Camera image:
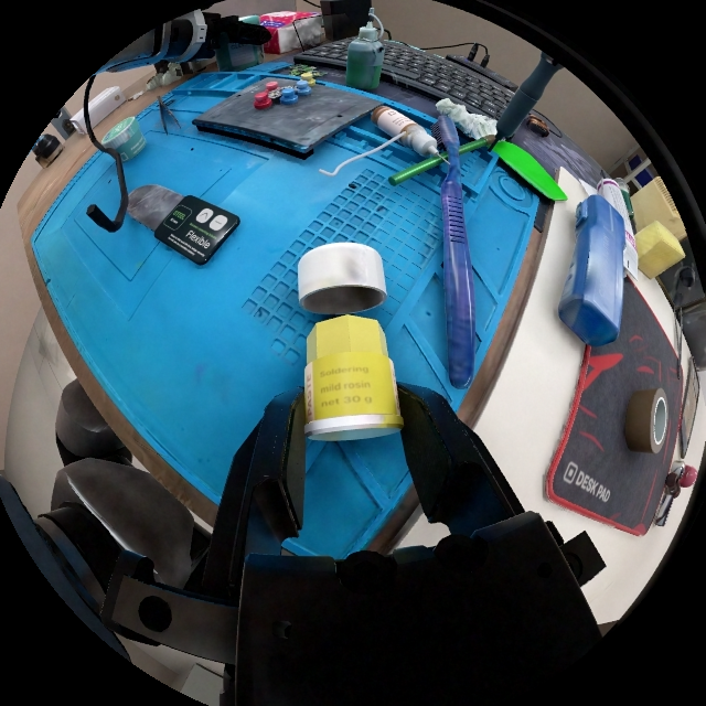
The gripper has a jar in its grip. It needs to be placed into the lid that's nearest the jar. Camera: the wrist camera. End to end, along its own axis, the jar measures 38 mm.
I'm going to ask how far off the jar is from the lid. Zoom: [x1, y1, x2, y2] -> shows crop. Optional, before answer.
[220, 270, 440, 490]
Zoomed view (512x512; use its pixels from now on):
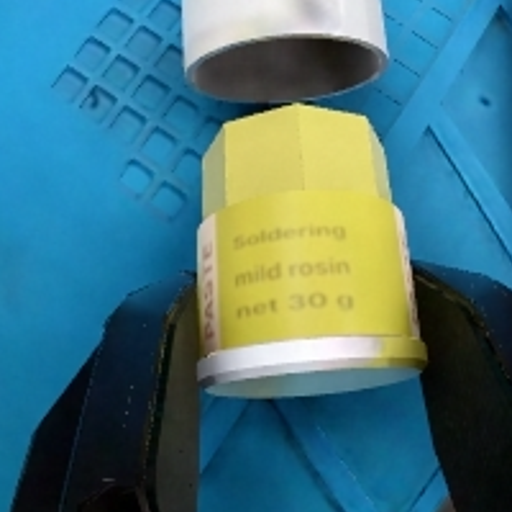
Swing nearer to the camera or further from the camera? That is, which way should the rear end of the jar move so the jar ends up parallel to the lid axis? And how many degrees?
further, 16.3 degrees
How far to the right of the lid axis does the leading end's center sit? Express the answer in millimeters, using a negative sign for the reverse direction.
0.1
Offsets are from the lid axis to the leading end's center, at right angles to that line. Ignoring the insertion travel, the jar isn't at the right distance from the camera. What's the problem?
It's too far from the camera.
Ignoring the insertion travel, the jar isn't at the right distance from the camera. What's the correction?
Bring it closer to the camera.
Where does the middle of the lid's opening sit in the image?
[286, 73]
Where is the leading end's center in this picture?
[293, 153]
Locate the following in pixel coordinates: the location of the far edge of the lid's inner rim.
[289, 100]
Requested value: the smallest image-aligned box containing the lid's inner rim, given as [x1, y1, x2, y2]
[192, 37, 380, 101]
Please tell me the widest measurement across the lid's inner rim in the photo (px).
188 px
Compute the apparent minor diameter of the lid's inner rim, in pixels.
63 px
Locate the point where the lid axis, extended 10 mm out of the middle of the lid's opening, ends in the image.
[291, 131]
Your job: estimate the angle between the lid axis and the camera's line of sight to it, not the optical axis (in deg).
70.8 degrees
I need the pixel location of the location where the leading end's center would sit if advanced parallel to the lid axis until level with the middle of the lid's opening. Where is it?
[287, 78]
